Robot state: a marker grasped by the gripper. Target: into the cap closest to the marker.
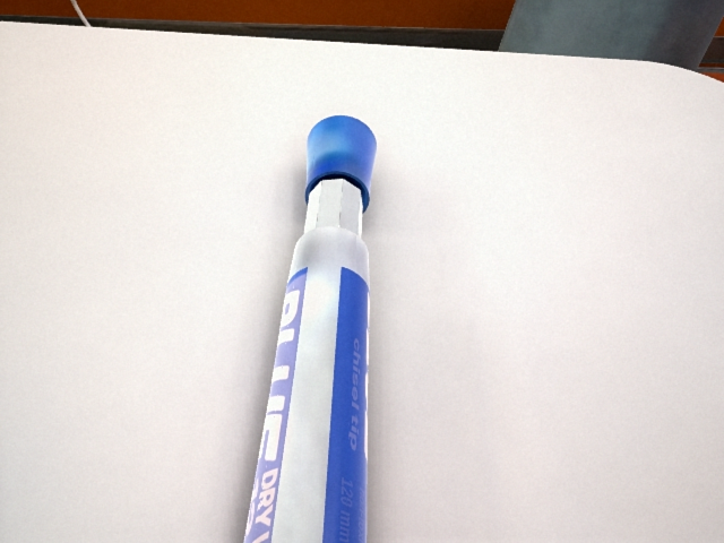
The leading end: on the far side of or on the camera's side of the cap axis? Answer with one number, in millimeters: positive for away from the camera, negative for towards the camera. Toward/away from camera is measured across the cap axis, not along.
-1.6
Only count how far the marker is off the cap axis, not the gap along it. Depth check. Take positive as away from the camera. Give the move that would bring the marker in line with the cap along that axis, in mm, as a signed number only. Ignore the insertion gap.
+1.6
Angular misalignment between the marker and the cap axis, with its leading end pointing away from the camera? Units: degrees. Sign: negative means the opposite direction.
-1
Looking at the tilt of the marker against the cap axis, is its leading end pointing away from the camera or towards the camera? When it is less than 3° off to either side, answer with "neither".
neither
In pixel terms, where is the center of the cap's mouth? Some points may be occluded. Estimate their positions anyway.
[337, 198]
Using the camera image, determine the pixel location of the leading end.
[336, 200]
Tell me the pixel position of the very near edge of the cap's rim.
[339, 173]
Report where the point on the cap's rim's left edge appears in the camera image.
[307, 195]
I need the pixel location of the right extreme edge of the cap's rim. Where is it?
[366, 201]
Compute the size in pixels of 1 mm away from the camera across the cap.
3.3
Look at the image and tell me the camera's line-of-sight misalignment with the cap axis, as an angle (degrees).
37°
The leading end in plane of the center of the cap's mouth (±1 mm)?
no
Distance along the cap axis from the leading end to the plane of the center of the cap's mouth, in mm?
2.9 mm
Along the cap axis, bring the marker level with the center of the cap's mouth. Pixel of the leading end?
[336, 193]
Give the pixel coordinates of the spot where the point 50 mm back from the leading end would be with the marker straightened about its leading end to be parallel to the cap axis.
[320, 369]
